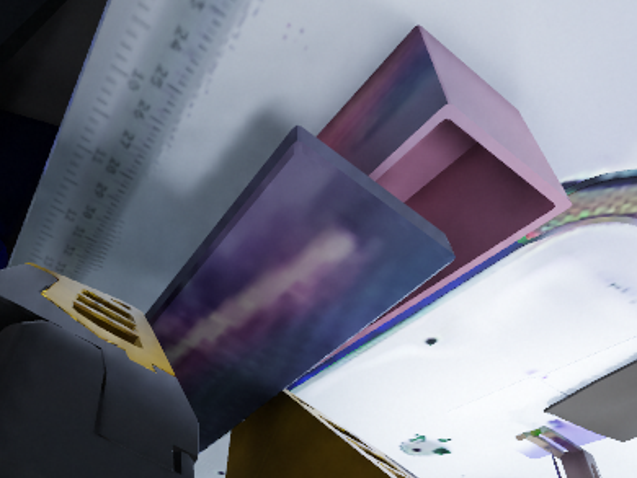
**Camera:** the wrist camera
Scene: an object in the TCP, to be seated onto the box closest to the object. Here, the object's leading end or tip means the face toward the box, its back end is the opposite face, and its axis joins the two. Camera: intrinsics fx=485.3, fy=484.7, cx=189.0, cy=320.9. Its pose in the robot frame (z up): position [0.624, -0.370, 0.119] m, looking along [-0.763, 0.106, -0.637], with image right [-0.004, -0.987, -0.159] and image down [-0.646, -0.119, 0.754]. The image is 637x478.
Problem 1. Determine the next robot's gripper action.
Swing the object's back end 8° to the far side, pivoting on its leading end. Move the object 23.4 mm right and 4.2 mm to the near side. Then guide it straight on.
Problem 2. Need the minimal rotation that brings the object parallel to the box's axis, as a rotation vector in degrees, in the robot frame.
[0, -8, 0]
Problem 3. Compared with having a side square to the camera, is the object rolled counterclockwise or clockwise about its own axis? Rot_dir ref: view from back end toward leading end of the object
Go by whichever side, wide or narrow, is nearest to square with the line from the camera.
clockwise
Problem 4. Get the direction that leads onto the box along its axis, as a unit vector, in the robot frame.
[0.00, 0.00, -1.00]
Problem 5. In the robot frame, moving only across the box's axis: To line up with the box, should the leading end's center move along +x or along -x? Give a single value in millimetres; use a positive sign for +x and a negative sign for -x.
6.1
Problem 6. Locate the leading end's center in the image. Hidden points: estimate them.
(222, 335)
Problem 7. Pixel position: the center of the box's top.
(323, 300)
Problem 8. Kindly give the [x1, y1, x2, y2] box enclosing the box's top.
[169, 98, 577, 401]
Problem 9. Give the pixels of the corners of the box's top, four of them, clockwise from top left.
(169, 358), (448, 98), (577, 204), (261, 401)
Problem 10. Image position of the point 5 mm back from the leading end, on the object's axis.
(220, 350)
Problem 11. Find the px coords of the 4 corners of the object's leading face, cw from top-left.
(296, 122), (448, 236), (182, 450), (78, 398)
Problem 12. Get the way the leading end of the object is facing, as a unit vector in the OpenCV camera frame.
[0.15, -0.66, 0.74]
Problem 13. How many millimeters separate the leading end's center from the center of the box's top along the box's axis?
9.7 mm
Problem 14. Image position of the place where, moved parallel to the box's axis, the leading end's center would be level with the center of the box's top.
(226, 306)
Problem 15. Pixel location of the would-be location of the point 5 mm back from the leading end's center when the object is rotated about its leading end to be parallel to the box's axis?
(220, 351)
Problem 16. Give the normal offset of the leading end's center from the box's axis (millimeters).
23.8 mm
